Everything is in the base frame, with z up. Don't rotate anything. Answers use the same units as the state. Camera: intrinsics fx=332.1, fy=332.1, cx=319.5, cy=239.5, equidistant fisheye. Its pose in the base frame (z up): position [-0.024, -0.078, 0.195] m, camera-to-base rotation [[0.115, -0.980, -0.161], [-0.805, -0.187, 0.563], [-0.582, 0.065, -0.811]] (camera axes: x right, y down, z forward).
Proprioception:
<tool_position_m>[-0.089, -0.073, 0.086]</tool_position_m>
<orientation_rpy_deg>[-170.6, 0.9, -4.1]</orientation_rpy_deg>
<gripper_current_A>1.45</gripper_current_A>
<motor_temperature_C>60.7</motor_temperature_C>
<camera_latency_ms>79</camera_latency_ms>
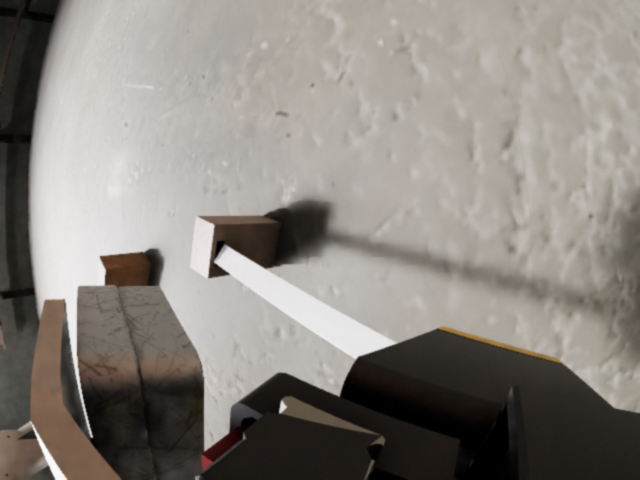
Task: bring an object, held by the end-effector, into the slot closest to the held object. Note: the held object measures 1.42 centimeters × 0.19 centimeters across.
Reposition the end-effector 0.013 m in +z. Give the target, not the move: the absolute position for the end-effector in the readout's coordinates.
[-0.089, -0.073, 0.099]
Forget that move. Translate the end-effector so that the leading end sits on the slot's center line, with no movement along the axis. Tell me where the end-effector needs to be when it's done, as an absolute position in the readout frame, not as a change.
[-0.090, -0.073, 0.086]
